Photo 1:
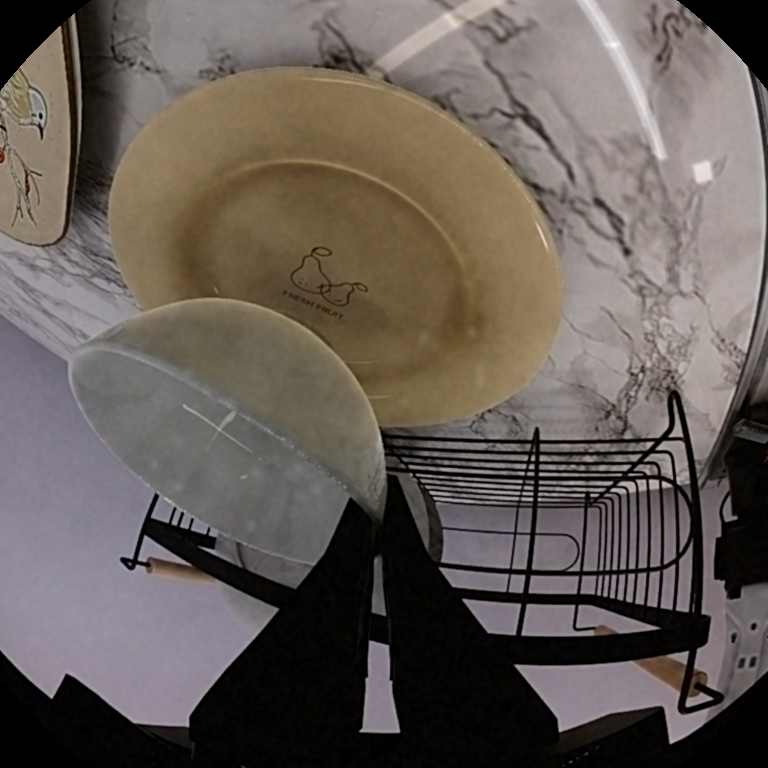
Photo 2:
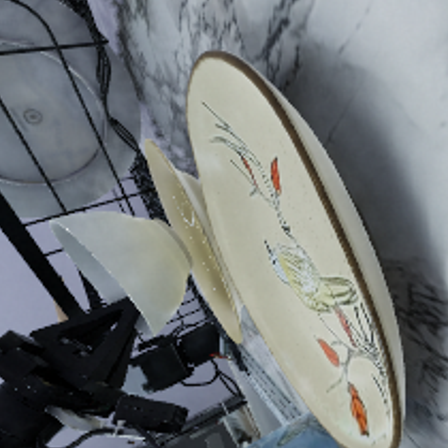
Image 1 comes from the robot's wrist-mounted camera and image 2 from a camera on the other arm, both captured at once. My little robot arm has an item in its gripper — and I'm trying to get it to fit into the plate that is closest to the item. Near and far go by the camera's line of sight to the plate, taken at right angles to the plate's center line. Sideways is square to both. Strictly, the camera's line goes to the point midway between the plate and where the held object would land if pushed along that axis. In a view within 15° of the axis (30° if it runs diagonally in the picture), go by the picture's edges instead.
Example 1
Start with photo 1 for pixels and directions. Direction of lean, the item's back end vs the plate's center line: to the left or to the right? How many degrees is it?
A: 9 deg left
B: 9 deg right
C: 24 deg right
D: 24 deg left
A

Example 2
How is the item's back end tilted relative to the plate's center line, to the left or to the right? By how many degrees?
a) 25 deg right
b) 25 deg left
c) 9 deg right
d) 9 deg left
d

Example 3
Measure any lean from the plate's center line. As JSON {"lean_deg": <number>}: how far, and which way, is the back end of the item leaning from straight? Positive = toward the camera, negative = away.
{"lean_deg": 14}

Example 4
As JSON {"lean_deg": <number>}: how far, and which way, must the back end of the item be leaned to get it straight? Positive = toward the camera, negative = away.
{"lean_deg": -14}

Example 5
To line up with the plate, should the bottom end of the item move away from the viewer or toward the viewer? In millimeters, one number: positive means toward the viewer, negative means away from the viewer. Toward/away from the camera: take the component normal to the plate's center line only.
9.9

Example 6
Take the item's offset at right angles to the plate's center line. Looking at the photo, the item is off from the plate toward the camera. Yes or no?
No

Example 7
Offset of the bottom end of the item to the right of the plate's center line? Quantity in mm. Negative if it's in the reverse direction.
-1.9

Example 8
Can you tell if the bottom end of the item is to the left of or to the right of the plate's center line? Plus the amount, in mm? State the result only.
left, 1.9 mm
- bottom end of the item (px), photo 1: [285, 360]
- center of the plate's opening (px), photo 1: [304, 327]
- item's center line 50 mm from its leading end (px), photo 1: [227, 456]
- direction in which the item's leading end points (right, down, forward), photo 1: [0.22, -0.68, 0.70]
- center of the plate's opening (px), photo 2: [192, 249]
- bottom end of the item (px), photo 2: [174, 243]
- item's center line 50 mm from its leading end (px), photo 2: [120, 273]
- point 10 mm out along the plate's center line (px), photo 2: [181, 253]
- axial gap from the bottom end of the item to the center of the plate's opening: 12.5 mm
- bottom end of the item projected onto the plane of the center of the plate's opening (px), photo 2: [188, 239]
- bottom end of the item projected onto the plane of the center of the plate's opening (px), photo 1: [295, 337]
